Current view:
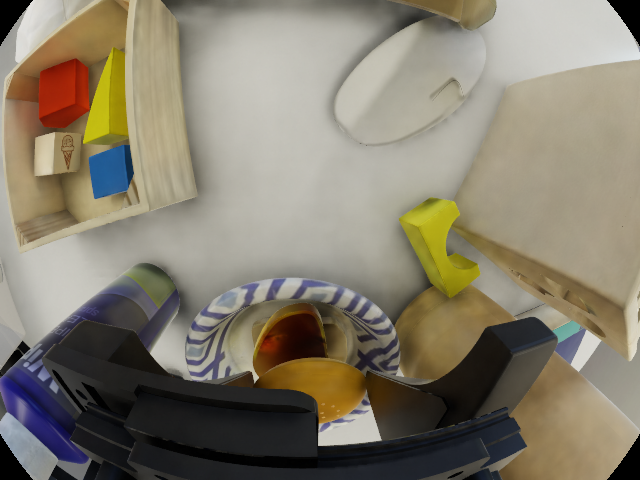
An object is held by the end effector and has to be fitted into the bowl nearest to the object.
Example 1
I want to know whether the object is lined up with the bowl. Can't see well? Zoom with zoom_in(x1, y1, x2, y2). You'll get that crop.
zoom_in(190, 150, 520, 480)
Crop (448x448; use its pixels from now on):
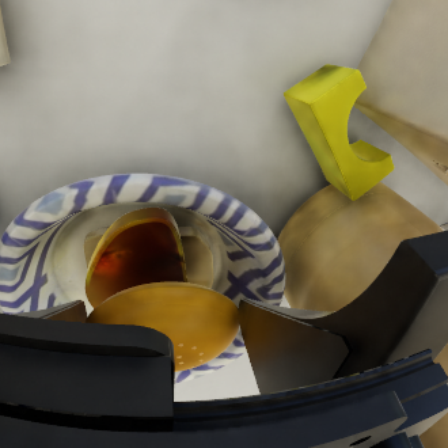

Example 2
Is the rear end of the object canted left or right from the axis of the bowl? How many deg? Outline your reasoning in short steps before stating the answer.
Leading end at (160, 322)
10 mm back along its center line: (162, 339)
If it were straight, that would be at (162, 337)
The difference has a component of 0.4 px right
At about 2.19 px/mm, that's 0.4 / 2.19 = 0.2 mm
Its rear end leans asin(0.2 / 10) = 1° that way, so its leading end points left
=> Right, 1°

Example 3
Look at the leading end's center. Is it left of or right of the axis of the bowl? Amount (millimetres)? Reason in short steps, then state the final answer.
Leading end at (160, 322), bowl at (139, 313)
Gap along the axis ≈ 7.8 mm
Pushed straight in, it lands at (159, 311)
Its miss has a component of 20.2 px right
Scale that way ≈ 2.02 px/mm
Offset = 20.2 / 2.02 = 10.0 mm
=> Right, 10.0 mm

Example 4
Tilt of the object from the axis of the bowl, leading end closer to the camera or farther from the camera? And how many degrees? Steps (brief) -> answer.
If it were straight, the object would be seen about 49° from end-on
It's seen about 58° from end-on
Its rear end leans 58 - 49 = 9° farther from the camera, so its leading end points closer to the camera
=> Closer, 9°
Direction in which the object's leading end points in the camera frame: [-0.11, -0.43, 0.90]
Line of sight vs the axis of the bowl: 47°
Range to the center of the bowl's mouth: 18.2 cm
